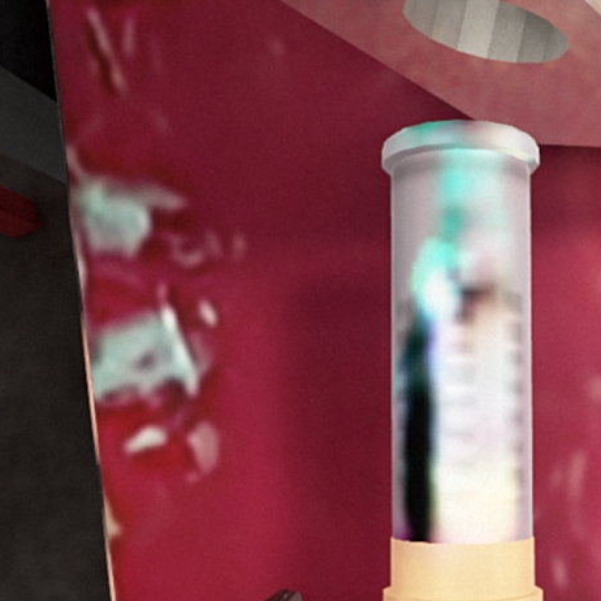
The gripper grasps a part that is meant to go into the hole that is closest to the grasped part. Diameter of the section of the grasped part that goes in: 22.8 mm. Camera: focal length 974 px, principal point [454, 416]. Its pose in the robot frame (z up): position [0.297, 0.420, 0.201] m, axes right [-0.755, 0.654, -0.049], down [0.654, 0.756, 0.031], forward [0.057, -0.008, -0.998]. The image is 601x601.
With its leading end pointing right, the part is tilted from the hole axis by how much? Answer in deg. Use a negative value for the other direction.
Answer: -13
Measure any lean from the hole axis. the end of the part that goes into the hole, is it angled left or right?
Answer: left
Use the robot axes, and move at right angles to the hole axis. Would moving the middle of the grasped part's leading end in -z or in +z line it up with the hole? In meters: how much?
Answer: +z, 0.0057 m
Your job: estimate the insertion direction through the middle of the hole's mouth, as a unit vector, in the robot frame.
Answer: [-0.81, -0.59, 0.00]
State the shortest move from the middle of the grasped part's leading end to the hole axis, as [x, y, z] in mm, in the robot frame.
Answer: [-0.3, 0.4, 5.7]
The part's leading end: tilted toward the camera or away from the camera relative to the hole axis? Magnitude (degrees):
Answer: away, 5°
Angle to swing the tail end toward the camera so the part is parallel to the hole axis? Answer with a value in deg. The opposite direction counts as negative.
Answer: -5
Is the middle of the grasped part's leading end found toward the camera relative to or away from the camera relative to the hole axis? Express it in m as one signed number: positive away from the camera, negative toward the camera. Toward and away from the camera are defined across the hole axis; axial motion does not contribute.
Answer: 0.0057
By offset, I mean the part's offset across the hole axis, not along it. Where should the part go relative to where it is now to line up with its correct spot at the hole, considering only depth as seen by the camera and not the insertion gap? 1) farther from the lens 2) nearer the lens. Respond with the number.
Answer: 2
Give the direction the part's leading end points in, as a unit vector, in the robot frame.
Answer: [-0.65, -0.76, -0.06]
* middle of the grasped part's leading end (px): [460, 144]
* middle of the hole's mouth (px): [485, 30]
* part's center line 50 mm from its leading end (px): [461, 480]
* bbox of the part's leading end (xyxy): [382, 117, 538, 166]
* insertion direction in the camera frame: [0.22, -0.97, -0.04]
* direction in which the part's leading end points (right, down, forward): [-0.01, -1.00, 0.03]
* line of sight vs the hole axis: 71°
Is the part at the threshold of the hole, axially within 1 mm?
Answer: no
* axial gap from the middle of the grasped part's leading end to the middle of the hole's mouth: 0.0151 m
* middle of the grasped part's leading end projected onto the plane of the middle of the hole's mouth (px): [482, 43]
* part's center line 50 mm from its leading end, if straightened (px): [386, 471]
